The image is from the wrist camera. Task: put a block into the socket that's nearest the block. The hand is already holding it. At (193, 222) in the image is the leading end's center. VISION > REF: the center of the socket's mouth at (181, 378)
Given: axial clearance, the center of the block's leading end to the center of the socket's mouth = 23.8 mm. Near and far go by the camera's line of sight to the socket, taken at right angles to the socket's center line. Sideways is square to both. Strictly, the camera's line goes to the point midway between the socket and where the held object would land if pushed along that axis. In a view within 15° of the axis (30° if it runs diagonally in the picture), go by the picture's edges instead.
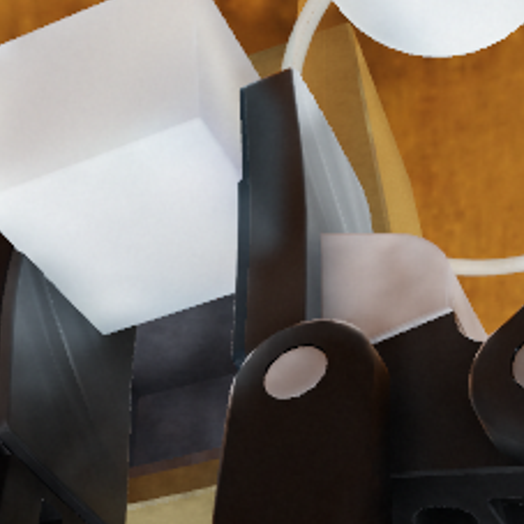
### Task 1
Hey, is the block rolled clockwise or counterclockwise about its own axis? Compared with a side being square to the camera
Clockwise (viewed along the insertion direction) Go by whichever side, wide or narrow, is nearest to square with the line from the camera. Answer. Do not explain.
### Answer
clockwise
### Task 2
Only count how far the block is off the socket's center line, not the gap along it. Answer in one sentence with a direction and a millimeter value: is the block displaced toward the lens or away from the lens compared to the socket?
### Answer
It is displaced 4.1 mm toward the lens.
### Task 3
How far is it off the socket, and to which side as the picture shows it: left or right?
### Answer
10.3 mm to the right
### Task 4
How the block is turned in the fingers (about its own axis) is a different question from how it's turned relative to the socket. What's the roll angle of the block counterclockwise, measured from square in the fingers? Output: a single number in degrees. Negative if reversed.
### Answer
0.9
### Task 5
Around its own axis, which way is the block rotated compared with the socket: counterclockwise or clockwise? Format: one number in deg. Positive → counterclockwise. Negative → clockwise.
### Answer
-0.6
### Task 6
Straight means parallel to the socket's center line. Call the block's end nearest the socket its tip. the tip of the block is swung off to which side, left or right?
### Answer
right
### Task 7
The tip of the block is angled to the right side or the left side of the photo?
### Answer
It is angled to the right side.
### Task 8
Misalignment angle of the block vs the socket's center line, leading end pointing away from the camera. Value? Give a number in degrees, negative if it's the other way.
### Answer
6.5
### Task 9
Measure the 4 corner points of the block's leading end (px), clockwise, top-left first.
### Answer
(100, 180), (282, 112), (305, 270), (97, 339)
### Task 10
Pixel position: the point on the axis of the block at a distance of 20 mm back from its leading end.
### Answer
(107, 106)
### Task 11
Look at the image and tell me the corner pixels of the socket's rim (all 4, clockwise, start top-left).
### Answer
(95, 331), (275, 282), (284, 431), (80, 478)
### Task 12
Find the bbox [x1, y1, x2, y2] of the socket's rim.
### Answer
[80, 282, 284, 478]
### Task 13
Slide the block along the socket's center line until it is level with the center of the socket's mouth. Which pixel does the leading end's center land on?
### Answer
(265, 358)
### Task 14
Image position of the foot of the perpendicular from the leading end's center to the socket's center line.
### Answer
(103, 246)
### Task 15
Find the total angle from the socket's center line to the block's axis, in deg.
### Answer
9.8 deg
